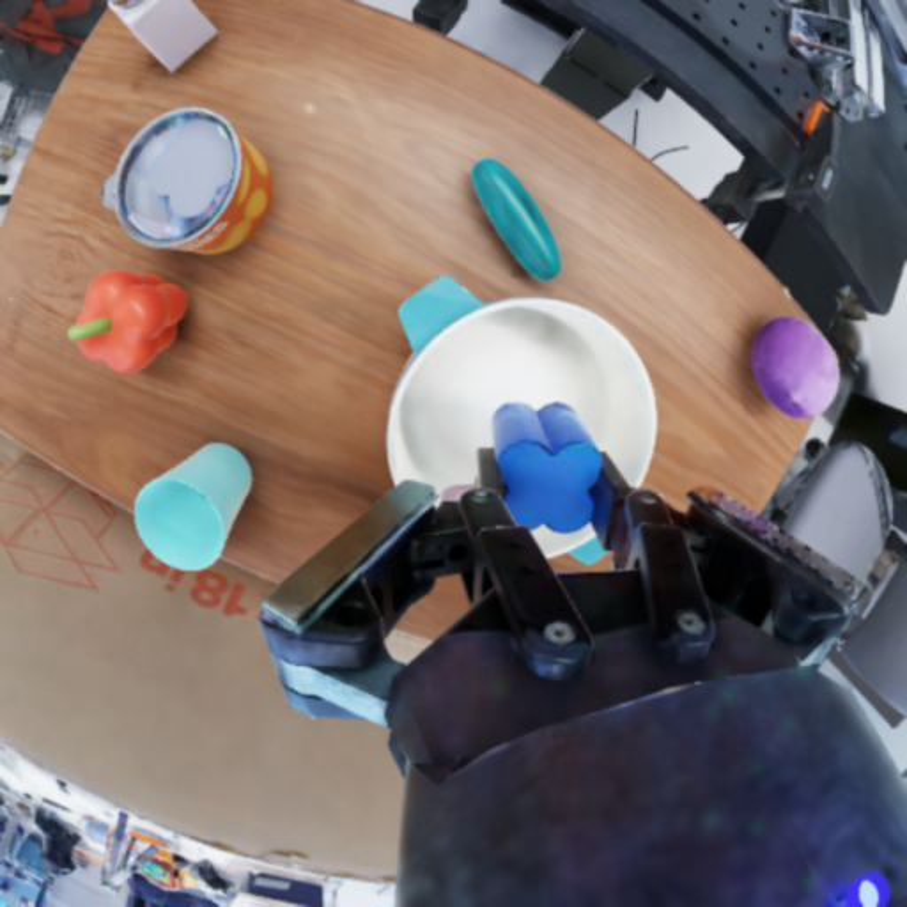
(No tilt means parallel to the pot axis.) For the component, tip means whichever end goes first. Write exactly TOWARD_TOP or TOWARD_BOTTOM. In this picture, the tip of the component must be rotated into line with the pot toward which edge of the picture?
TOWARD_BOTTOM
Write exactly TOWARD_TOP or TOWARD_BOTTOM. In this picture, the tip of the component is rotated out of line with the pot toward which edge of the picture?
TOWARD_TOP
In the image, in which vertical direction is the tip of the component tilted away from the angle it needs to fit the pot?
Up
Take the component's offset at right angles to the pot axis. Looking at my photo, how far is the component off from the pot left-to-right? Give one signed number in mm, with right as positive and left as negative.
-2 mm
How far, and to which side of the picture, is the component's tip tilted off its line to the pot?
8° to the right
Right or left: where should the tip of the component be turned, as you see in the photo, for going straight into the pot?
left
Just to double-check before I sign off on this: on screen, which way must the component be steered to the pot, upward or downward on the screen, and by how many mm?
Downward, 3 mm
